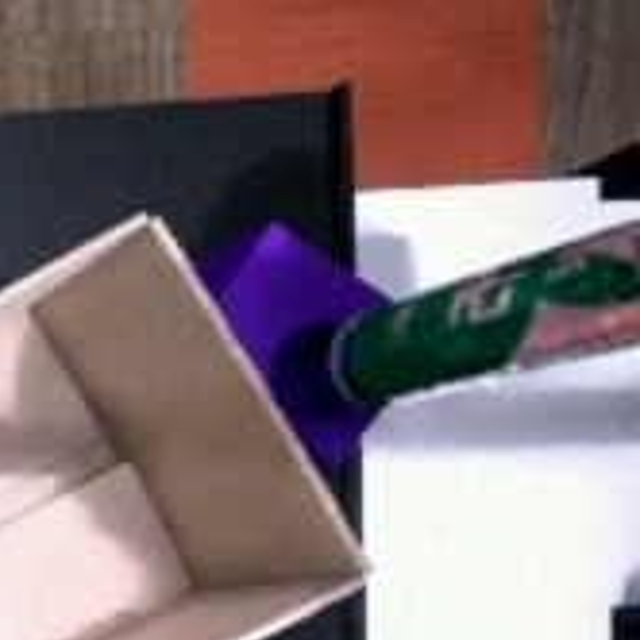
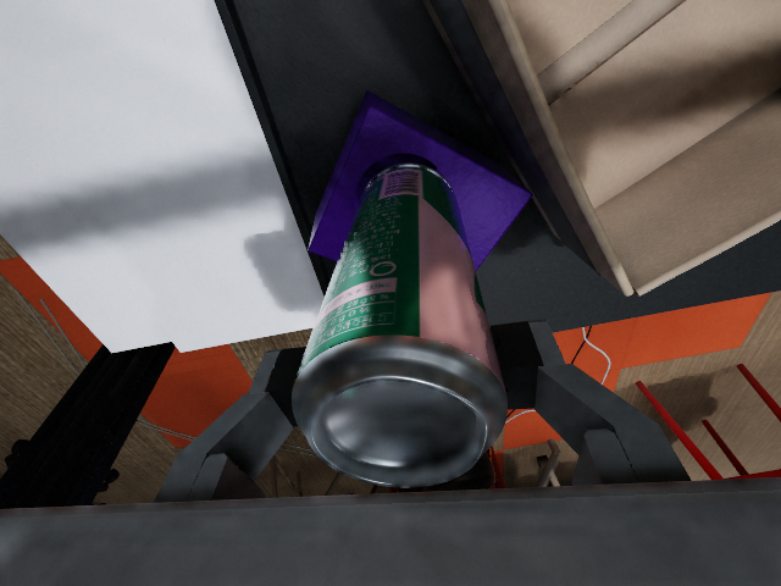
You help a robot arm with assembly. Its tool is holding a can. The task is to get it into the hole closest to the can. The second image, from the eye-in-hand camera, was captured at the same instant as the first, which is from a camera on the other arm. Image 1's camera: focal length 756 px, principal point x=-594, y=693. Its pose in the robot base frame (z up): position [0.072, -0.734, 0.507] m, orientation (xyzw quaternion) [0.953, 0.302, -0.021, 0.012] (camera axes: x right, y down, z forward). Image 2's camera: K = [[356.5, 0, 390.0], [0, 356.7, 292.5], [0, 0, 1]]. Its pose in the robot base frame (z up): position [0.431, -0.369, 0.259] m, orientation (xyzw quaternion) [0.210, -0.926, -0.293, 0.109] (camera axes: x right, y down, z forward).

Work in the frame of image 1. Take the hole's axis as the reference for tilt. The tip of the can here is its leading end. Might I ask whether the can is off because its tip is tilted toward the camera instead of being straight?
Yes
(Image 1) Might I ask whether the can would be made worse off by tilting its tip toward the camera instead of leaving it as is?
Yes
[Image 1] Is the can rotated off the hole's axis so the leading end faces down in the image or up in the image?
Up
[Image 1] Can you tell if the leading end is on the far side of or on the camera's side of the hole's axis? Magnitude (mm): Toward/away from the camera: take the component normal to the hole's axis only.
Camera's side, 3 mm
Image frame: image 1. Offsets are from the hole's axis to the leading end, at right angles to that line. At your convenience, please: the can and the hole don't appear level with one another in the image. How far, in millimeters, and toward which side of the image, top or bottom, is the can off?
Toward the bottom, 3 mm
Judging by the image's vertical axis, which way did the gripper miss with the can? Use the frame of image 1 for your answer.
Down
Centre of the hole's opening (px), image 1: x=322, y=372
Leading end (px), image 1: x=371, y=360
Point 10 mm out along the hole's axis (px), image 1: x=343, y=364
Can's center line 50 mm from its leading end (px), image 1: x=517, y=318
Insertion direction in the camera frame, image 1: [0.05, -0.01, 1.00]
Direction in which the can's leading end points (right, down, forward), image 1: [-0.09, -0.05, 0.99]
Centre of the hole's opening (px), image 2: x=401, y=201
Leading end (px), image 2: x=408, y=212
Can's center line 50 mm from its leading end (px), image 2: x=405, y=258
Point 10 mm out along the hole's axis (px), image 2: x=403, y=208
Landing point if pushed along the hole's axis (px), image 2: x=403, y=195
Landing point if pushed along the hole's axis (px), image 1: x=319, y=378
